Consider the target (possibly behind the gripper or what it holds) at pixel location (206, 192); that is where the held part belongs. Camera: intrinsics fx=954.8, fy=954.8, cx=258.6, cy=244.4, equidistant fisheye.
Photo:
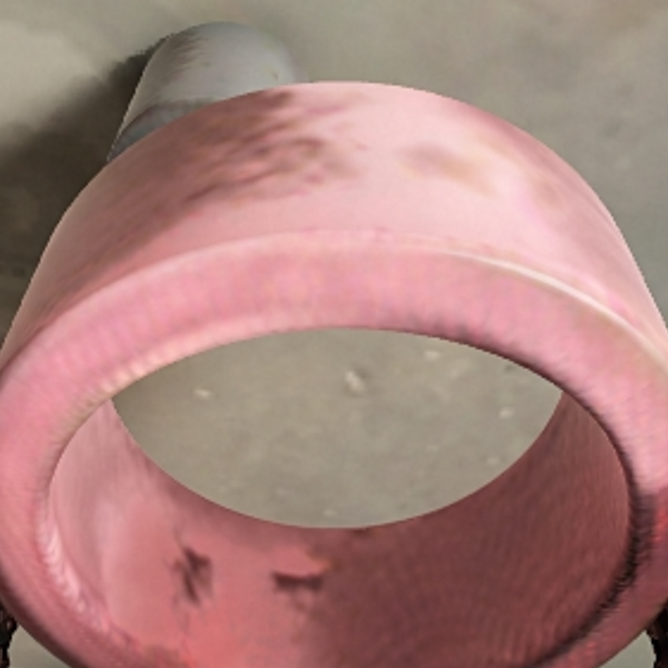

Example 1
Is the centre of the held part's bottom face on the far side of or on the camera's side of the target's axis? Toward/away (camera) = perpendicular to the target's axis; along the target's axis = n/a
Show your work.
Leading end at (336, 367), target at (206, 192)
Gap along the axis ≈ 26.1 mm
Pushed straight on, it lands at (334, 243)
Its miss has a component of 39.2 px away from the camera
Scale that way ≈ 6.38 px/mm
Offset = 39.2 / 6.38 = 6.1 mm
Final answer: far side
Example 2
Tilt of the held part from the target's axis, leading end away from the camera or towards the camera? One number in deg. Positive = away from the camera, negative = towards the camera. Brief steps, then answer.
Leading end at (336, 367)
20 mm back along its center line: (337, 496)
If it were straight, that would be at (337, 499)
The difference has a component of 2.7 px towards the camera
At about 6.86 px/mm, that's 2.7 / 6.86 = 0.4 mm
Its tail end leans asin(0.4 / 20) = 1° that way, so its leading end points away from the camera
Final answer: 1
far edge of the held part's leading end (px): (305, 562)
